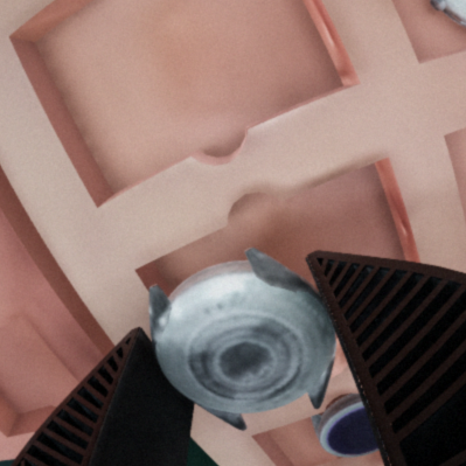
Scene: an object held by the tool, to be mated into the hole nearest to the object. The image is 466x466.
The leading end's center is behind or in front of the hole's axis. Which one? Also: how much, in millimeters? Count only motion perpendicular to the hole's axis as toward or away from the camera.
5.4 mm in front
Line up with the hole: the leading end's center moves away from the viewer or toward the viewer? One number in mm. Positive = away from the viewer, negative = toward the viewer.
5.4
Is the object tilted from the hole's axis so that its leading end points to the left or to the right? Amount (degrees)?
0°
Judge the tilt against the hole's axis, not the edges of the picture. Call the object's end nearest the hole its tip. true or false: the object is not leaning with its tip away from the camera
true
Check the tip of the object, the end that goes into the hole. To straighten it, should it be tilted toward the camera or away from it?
Away from it
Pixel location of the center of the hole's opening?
(297, 297)
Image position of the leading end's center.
(244, 335)
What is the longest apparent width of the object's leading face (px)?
170
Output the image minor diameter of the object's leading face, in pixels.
136
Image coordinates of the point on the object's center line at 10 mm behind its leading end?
(246, 362)
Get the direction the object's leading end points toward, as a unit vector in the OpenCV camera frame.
[-0.04, -0.47, 0.88]
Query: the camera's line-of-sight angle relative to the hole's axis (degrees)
31
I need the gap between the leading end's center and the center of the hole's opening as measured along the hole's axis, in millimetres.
22.3
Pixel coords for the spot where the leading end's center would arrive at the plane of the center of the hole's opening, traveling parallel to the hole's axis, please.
(243, 291)
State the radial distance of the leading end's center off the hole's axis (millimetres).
16.7
